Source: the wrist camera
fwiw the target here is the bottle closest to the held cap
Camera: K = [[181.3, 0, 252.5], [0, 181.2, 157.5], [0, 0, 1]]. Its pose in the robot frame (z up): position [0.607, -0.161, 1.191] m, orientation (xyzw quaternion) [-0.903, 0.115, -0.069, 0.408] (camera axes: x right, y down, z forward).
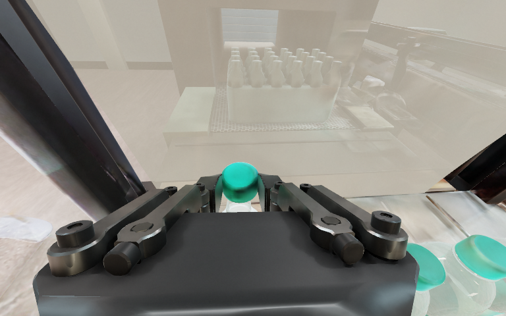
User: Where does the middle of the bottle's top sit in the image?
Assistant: [238, 205]

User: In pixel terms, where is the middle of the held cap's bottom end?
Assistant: [240, 187]

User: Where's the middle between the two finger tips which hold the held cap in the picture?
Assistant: [240, 176]

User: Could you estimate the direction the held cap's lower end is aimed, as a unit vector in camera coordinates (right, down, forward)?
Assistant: [-0.04, 0.73, 0.68]

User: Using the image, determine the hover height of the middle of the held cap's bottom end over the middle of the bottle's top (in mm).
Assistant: 29.4

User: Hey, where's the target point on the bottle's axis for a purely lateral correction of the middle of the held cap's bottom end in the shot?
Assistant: [237, 185]

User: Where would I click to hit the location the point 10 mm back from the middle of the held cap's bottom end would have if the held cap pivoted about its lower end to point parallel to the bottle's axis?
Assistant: [240, 180]

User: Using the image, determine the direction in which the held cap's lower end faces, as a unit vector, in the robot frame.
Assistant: [0.00, 0.03, -1.00]

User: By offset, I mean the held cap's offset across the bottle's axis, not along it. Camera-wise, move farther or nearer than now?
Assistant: Farther

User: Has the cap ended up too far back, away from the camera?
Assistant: No

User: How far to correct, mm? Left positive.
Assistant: 2.0 mm

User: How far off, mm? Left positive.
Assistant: -2.0 mm

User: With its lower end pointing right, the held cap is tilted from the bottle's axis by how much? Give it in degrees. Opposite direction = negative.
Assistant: -0.5

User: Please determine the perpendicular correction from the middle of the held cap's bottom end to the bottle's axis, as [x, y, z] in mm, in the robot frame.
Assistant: [-1.5, 3.2, 0.0]

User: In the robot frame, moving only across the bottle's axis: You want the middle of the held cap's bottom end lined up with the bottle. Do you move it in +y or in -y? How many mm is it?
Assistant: 3.2 mm +y
